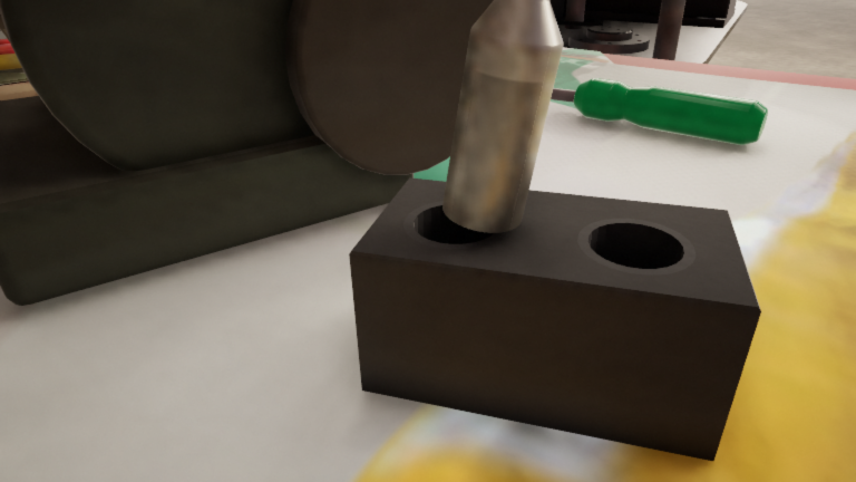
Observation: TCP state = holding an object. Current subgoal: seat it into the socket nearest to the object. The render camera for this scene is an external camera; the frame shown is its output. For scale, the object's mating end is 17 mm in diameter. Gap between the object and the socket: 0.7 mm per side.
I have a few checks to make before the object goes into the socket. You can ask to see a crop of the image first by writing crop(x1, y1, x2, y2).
crop(330, 30, 600, 300)
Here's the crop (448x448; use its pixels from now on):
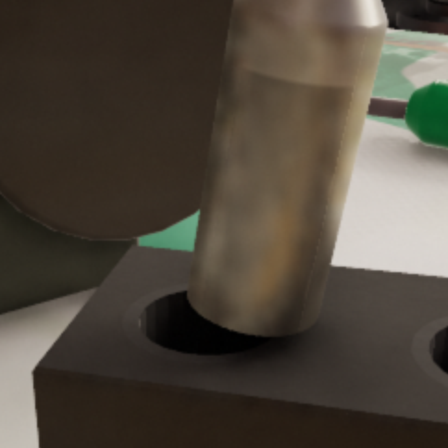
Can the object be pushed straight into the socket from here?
No. Tilt the object's upper end 8° to the left, pivoting on its bottom. Shift the object 5.4 mm to the left and 1.2 mm further from the camera. Then guide it straight in.
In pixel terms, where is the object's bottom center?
[252, 304]
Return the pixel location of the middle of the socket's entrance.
[209, 319]
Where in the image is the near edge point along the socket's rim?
[206, 355]
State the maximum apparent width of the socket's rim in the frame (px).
141 px
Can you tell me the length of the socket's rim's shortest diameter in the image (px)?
66 px
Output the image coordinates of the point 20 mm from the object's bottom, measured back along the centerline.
[282, 153]
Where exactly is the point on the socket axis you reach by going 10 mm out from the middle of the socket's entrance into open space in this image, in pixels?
[209, 248]
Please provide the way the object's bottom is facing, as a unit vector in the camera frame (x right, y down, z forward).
[-0.13, 0.85, 0.51]
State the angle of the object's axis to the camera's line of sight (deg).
63°
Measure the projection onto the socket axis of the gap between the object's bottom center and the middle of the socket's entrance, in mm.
2.9 mm
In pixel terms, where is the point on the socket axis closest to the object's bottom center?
[209, 300]
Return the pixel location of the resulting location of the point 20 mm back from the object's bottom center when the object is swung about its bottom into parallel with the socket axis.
[256, 150]
